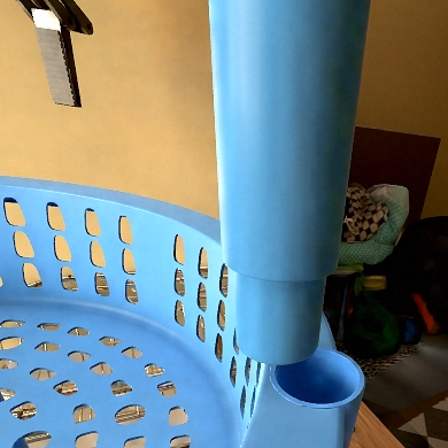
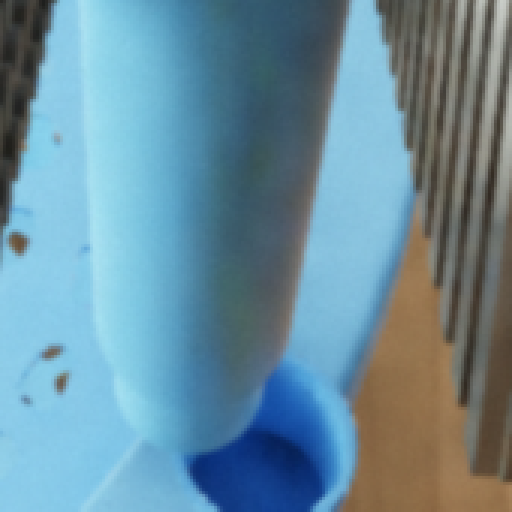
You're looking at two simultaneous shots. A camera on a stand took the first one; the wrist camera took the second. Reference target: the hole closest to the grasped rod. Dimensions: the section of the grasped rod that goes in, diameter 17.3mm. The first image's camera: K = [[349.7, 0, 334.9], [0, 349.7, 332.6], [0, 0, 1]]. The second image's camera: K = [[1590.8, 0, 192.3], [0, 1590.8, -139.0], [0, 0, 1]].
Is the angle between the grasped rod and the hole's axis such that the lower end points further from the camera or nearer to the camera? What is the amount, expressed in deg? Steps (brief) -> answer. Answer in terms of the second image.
If it were straight, the grasped rod would be seen about 19° from end-on
It's seen about 22° from end-on
Its tail end leans 22 - 19 = 3° further from the camera, so its lower end points nearer to the camera
Answer: 3 degrees nearer
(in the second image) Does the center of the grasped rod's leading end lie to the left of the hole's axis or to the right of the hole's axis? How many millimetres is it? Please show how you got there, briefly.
Lower end at [189, 382], hole at [263, 438]
Gap along the axis ≈ 9.4 mm
Pushed straight in, it lands at [188, 409]
Its miss has a component of 77.8 px to the left
Scale that way ≈ 8.3 px/mm
Offset = 77.8 / 8.3 = 9.4 mm
Answer: 9.4 mm left
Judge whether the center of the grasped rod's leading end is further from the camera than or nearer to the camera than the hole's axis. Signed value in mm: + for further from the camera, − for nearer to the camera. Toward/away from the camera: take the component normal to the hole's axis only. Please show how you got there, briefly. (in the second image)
The second image: lower end at [189, 382], hole at [263, 438]
The first image: lower end at [278, 342], hole at [317, 373]
Let g be the gap along the axis, d the offset away from the second image's camera, and s the offset to the right in the second image
s ≈ -9.4 mm
In the second image it looks 4.6 mm out along the axis: 0.3 g + 0.95 d + 0.07 s = 4.6
In the first image it looks 5.4 mm out along the axis: 0.77 g + 0.54 d + 0.34 s = 5.4
Solving: g = 9.4 mm, d = 2.6 mm
Answer: 2.6
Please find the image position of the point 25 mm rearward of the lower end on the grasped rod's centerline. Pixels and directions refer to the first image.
[282, 223]
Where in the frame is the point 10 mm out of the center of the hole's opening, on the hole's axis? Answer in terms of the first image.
[322, 338]
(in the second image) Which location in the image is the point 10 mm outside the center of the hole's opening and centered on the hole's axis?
[267, 411]
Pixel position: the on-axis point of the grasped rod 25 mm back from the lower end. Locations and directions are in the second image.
[195, 287]
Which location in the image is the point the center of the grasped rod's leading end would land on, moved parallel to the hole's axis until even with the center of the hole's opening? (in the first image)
[276, 376]
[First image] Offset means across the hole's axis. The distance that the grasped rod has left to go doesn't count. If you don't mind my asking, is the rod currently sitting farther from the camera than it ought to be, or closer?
closer
